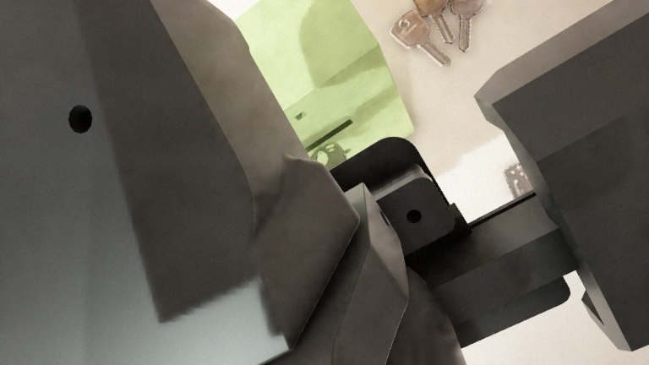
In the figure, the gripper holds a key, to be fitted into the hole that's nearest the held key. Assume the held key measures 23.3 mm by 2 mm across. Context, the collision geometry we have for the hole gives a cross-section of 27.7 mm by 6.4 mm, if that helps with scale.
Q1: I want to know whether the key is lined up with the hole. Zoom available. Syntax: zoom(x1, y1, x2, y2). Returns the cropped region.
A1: zoom(210, 60, 370, 220)
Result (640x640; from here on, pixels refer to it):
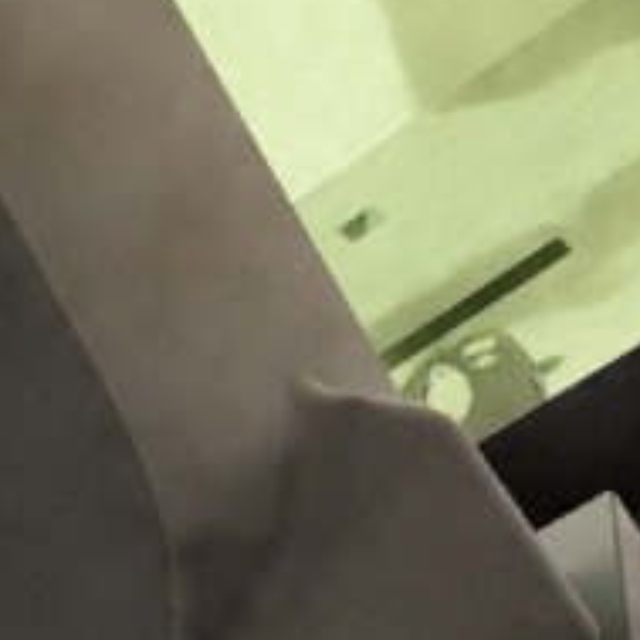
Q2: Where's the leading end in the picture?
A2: [426, 360]
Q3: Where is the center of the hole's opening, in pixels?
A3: [468, 308]
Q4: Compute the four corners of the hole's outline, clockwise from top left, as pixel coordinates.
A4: [363, 365], [559, 235], [573, 251], [382, 376]
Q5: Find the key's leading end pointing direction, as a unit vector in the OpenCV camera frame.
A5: [-0.42, -0.85, 0.31]
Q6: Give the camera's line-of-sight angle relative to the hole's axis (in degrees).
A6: 68.1 degrees
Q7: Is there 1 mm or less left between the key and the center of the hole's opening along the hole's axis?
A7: No
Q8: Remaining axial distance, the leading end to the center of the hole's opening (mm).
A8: 5.0 mm
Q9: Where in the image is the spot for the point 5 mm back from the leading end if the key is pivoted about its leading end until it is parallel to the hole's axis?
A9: [446, 396]
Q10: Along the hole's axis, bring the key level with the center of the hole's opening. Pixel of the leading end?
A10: [406, 325]
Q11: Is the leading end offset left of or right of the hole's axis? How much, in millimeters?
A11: Left, 7.3 mm
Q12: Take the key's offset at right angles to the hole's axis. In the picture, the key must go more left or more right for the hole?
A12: More right
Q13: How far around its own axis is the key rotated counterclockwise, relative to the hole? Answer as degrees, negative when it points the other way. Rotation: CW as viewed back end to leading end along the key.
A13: +15.3
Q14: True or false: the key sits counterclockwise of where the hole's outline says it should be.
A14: True.
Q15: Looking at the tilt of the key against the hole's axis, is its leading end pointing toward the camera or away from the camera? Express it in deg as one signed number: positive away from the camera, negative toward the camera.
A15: +1.6
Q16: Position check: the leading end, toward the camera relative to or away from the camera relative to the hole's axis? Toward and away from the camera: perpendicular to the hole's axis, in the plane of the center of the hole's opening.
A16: Toward
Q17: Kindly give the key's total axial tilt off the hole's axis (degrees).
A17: 2.7 degrees
